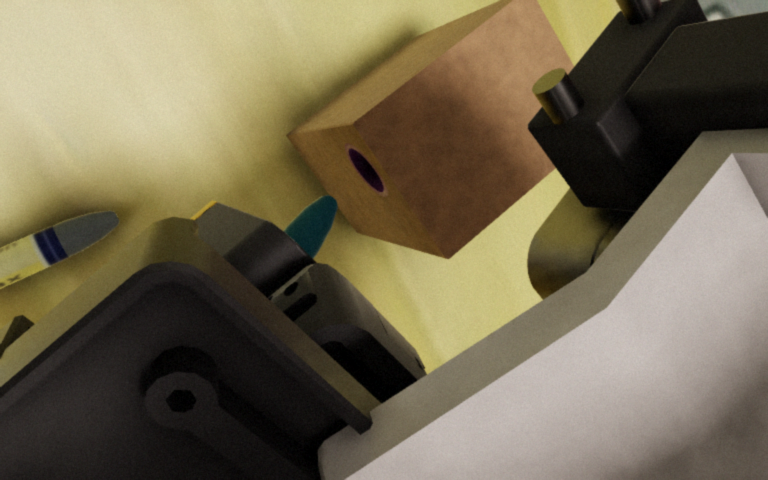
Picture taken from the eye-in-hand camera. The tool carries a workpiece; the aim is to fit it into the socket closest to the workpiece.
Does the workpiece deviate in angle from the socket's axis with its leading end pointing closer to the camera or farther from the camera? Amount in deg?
farther, 13°
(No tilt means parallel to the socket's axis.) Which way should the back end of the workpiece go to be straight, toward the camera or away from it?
Away from the camera, by 13°.
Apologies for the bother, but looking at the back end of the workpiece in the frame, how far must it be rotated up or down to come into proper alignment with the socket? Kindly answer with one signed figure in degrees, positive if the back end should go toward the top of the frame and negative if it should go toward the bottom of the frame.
+14°
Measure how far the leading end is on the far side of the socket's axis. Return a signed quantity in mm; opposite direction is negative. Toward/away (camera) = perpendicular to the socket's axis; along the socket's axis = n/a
0
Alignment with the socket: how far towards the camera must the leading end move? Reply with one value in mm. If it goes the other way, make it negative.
0
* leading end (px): [331, 199]
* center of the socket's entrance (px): [366, 170]
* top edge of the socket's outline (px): [349, 148]
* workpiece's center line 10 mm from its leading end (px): [309, 229]
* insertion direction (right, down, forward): [0.75, -0.62, 0.21]
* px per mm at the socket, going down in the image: 3.9
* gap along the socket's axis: 12 mm
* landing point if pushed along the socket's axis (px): [366, 171]
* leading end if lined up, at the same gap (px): [330, 198]
